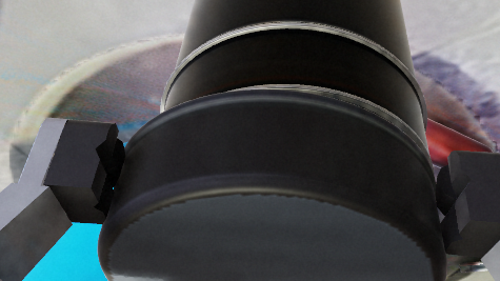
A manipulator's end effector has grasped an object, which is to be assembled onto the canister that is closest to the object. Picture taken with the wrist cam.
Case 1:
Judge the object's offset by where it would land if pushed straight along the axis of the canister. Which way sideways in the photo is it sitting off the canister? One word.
left
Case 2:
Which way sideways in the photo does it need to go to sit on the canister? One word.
right
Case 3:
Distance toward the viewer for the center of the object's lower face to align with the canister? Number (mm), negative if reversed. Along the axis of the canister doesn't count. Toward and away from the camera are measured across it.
-6.3
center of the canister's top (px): [288, 189]
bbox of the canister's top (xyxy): [149, 88, 434, 259]
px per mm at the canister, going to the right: 3.5
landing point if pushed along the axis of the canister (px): [275, 174]
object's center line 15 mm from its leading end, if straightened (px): [269, 250]
